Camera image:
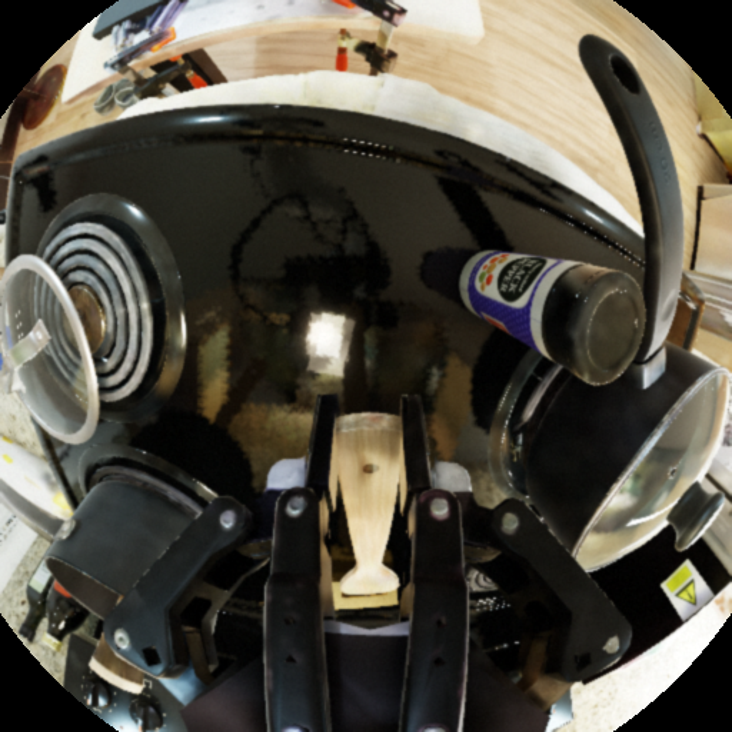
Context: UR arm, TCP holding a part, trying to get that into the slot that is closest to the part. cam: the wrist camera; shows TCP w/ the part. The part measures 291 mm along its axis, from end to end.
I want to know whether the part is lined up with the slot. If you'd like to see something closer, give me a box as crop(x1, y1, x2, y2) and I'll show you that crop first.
crop(300, 560, 450, 710)
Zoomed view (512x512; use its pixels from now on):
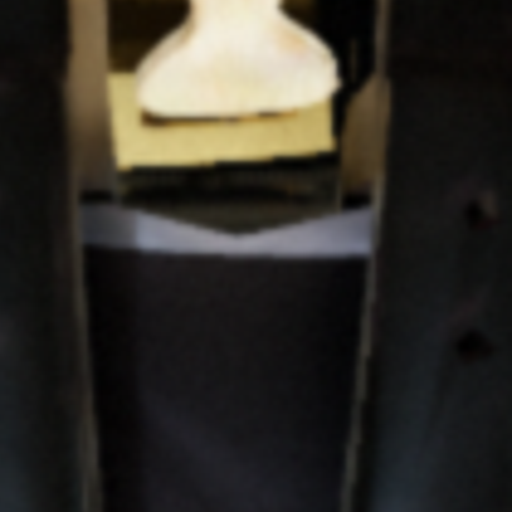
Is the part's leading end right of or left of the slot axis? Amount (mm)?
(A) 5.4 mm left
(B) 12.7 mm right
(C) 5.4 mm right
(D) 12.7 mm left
C
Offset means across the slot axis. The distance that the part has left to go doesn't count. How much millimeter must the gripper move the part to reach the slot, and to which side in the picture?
5.4 mm to the left
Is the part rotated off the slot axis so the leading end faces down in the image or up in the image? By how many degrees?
Down, 15 degrees
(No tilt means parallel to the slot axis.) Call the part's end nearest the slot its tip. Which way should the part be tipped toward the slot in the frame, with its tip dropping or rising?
rising
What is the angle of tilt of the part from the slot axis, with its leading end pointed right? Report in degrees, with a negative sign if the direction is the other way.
12
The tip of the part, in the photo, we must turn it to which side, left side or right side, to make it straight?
left
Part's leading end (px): (236, 108)
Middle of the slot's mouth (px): (218, 109)
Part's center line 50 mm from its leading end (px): (236, 77)
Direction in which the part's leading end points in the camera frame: [0.01, 0.81, 0.59]
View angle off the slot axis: 12 degrees
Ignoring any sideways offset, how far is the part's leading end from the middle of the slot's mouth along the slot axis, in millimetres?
Can't tell exactly when looking along the axis: about 0 to 12 mm. A side view would settle it.
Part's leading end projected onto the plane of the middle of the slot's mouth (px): (234, 108)
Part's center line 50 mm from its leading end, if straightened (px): (274, 117)
